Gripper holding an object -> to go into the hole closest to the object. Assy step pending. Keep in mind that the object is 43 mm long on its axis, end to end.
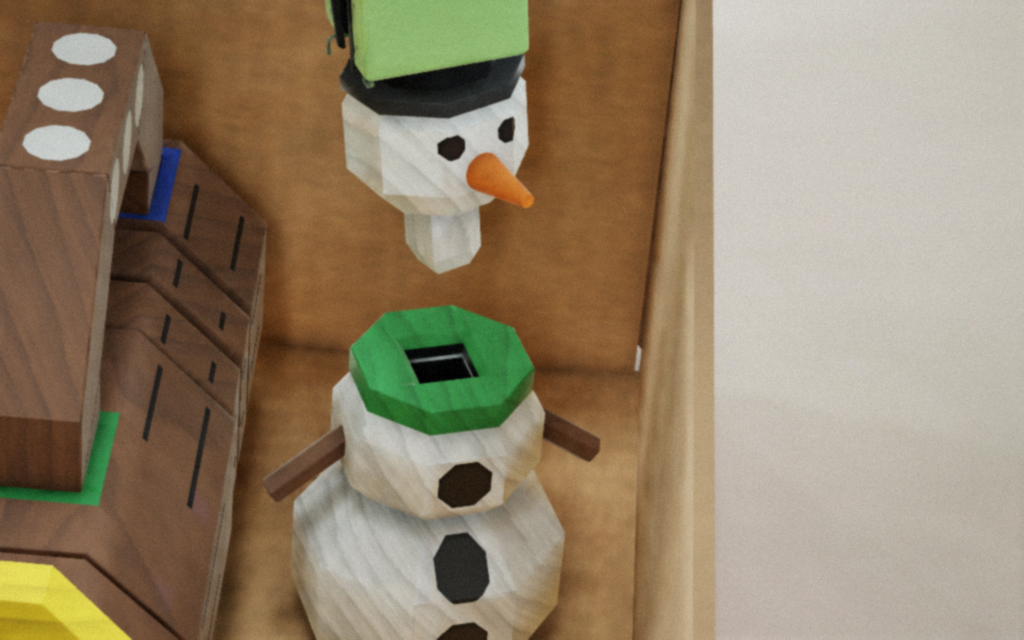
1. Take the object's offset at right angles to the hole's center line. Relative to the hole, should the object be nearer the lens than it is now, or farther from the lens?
Nearer

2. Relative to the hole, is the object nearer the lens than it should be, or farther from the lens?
Farther

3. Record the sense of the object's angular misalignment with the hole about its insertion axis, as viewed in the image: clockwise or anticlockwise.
anticlockwise

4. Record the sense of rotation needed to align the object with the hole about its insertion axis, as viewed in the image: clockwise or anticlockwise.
clockwise

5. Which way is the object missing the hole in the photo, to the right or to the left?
It's missing it to the left.

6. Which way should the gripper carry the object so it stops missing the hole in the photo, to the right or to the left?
It should carry it to the right.

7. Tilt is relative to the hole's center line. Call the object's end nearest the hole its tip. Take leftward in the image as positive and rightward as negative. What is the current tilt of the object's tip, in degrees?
-7°

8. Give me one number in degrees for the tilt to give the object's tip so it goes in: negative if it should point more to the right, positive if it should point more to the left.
+7°

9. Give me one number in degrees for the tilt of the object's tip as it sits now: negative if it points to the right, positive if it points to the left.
-7°

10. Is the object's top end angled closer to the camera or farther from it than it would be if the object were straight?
It's angled farther from the camera.

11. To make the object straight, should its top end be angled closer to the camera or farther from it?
It should be angled closer to the camera.

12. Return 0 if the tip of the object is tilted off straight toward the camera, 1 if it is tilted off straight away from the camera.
0
